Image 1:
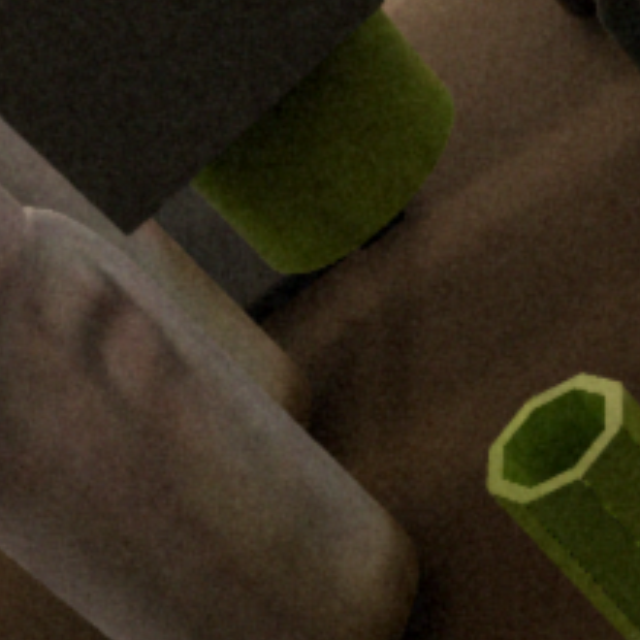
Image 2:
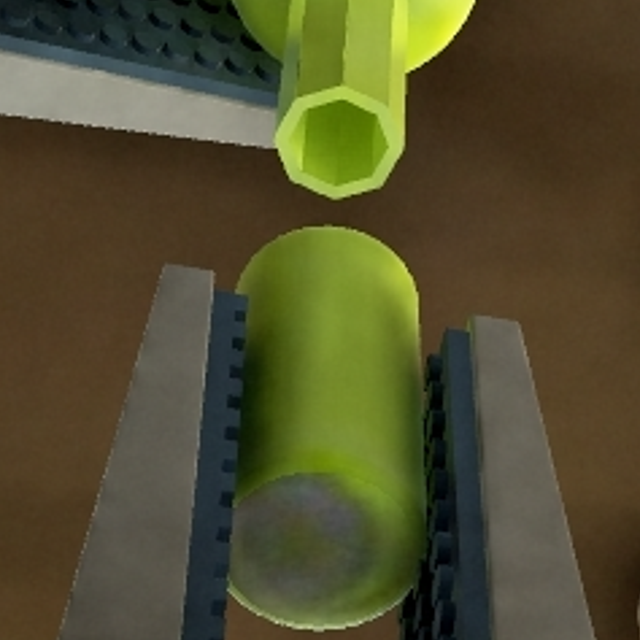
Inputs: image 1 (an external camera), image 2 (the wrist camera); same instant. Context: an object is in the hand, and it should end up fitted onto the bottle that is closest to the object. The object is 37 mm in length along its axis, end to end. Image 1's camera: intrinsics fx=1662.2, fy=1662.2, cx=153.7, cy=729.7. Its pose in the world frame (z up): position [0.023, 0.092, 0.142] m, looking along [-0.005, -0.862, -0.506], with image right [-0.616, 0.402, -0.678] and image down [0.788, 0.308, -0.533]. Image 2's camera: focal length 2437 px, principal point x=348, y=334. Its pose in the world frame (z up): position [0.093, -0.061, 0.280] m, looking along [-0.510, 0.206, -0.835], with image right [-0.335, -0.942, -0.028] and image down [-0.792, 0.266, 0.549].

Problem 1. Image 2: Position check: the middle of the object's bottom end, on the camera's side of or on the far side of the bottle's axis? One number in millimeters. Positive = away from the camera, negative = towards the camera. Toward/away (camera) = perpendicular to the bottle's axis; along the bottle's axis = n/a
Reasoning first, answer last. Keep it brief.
Image 2: leading end at x=326, y=301, bottle at x=338, y=143
Image 1: leading end at x=363, y=186, bottle at x=551, y=437
Let g be the gap along the axis, d the offset away from image 2's camera, and s the offset to the right in image 2
s ≈ -0.2 mm
In image 2 it looks 14.4 mm out along the axis: 0.48 g + 0.88 d = 14.4
In image 1 it looks 22.0 mm out along the axis: 0.83 g - 0.03 d + 0.55 s = 22.0
Solving: g = 26.7 mm, d = 1.8 mm
Final answer: 1.8
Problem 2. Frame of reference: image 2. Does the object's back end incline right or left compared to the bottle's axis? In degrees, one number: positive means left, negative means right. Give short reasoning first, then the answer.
Leading end at x=326, y=301
30 mm back along its center line: x=320, y=499
If it were straight, that would be at x=313, y=501
The difference has a component of 6.7 px right
At about 12.4 px/mm, that's 6.7 / 12.4 = 0.5 mm
Its back end leans asin(0.5 / 30) = 1° that way, so its leading end points left
Final answer: -1
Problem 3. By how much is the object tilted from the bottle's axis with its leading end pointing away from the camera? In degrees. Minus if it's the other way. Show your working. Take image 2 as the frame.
If it were straight, the object would be seen about 33° from end-on
It's seen about 32° from end-on
Its back end leans 33 - 32 = 1° towards the camera, so its leading end points away from the camera
Final answer: 1
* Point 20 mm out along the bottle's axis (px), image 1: x=398, y=266
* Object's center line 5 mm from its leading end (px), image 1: x=317, y=135
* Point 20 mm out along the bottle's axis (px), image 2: x=331, y=247
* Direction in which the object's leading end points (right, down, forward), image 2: [0.01, -0.54, 0.84]
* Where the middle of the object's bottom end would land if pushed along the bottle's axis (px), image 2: x=335, y=158
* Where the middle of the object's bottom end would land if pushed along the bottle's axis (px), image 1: x=571, y=423
